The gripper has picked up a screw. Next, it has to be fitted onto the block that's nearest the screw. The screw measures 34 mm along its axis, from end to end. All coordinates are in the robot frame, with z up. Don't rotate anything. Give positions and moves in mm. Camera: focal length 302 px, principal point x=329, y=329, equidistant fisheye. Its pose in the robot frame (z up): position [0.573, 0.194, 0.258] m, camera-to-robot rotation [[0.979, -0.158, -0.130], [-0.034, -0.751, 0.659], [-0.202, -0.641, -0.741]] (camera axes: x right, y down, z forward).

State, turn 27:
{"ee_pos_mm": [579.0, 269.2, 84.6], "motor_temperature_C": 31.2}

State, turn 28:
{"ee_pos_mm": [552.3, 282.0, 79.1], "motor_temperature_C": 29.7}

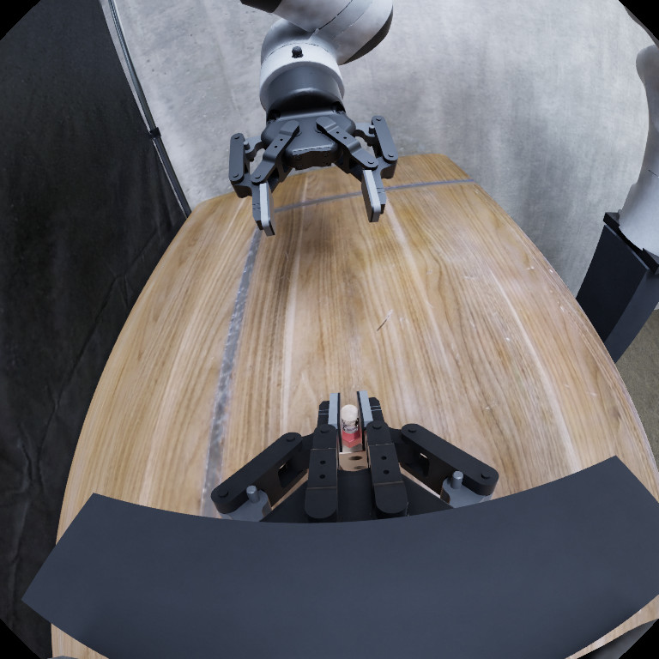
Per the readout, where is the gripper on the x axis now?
552.3
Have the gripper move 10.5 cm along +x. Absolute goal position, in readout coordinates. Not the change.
[657.3, 282.0, 79.1]
